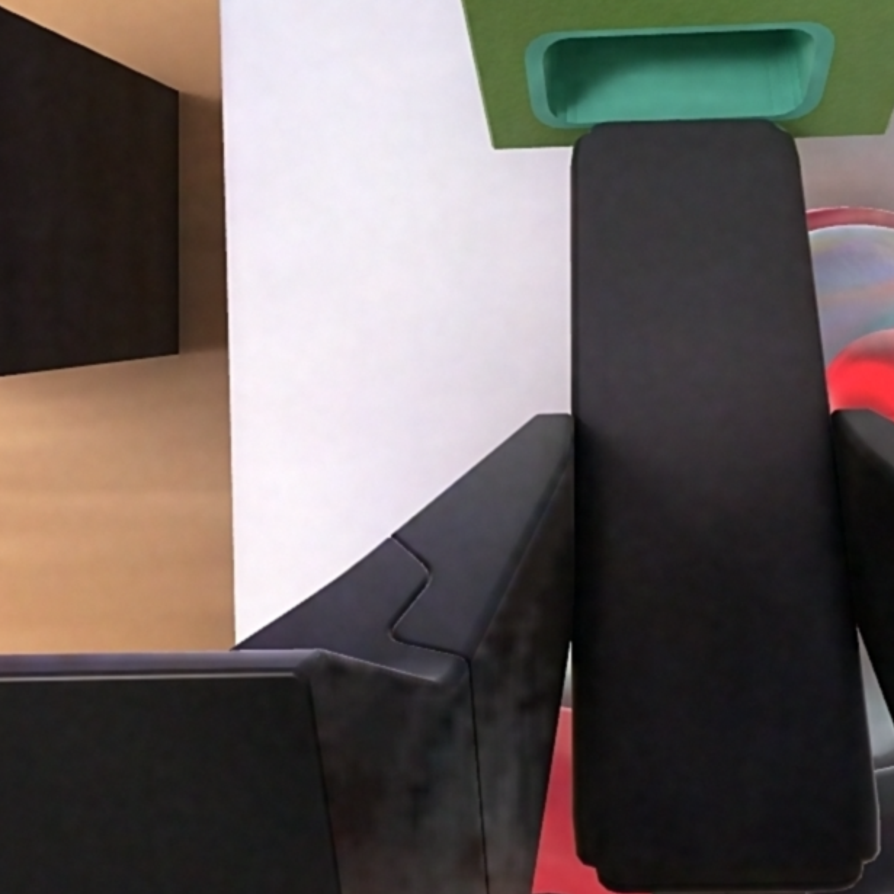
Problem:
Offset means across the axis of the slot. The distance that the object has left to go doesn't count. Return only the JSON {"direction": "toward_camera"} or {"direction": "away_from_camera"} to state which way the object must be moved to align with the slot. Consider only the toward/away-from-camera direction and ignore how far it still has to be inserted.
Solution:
{"direction": "toward_camera"}

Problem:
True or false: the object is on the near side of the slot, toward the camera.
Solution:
False
